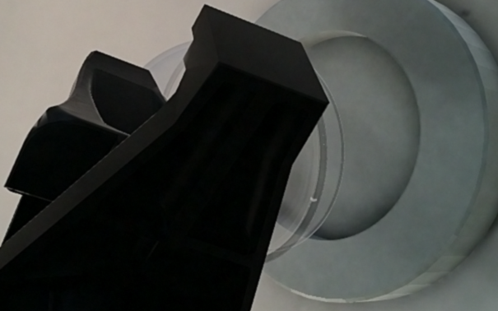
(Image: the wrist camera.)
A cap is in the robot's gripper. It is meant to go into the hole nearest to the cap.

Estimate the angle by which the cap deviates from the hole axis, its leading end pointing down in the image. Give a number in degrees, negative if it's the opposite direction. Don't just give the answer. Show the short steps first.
Leading end at (256, 146)
10 mm back along its center line: (238, 147)
If it were straight, that would be at (238, 144)
The difference has a component of 3.0 px down in the image
At about 2.62 px/mm, that's 3.0 / 2.62 = 1.1 mm
Its back end leans asin(1.1 / 10) = 6° that way, so its leading end points up in the image
So: -6

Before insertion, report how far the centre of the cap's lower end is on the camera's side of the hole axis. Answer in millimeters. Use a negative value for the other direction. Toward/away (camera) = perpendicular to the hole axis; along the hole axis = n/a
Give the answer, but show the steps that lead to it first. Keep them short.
Leading end at (256, 146), hole at (319, 132)
Gap along the axis ≈ 27.9 mm
Pushed straight in, it lands at (301, 153)
Its miss has a component of 14.2 px farther from the camera
Scale that way ≈ 2.0 px/mm
Offset = 14.2 / 2.0 = 7.1 mm
So: -7.1

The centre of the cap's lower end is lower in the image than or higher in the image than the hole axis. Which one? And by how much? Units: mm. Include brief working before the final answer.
Leading end at (256, 146), hole at (319, 132)
Gap along the axis ≈ 27.9 mm
Pushed straight in, it lands at (301, 153)
Its miss has a component of 23.5 px down in the image
Scale that way ≈ 2.42 px/mm
Offset = 23.5 / 2.42 = 9.7 mm
So: Lower, 9.7 mm

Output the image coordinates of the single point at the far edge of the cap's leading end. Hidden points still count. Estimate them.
(188, 133)

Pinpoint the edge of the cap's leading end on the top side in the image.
(265, 44)

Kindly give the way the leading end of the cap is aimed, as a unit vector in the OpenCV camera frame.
[0.80, 0.05, 0.60]

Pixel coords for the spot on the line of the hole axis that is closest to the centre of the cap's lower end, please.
(274, 124)

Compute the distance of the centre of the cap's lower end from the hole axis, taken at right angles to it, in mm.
12.0 mm
